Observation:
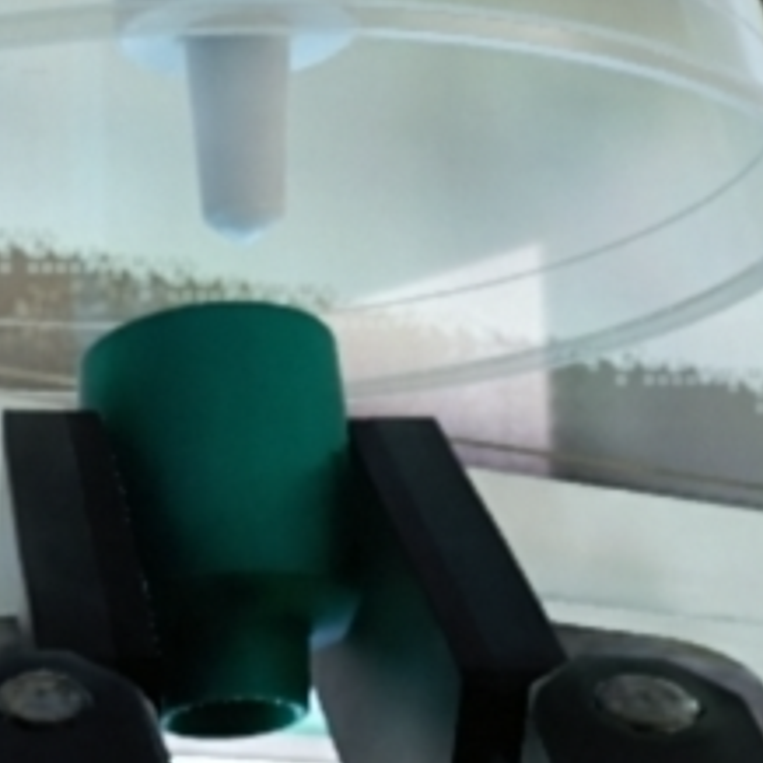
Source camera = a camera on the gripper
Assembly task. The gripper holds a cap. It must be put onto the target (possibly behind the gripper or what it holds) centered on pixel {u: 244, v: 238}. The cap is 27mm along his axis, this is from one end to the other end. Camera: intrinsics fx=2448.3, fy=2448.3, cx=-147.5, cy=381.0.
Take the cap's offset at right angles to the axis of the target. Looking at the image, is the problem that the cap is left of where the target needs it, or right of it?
It's left of it.

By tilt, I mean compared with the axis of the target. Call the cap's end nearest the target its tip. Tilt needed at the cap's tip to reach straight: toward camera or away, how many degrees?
Toward, 12°

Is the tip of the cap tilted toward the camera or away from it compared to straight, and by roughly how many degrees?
Away from the camera, 12°

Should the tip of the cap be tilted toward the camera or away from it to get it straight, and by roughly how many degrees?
Toward the camera, 12°

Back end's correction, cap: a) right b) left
b
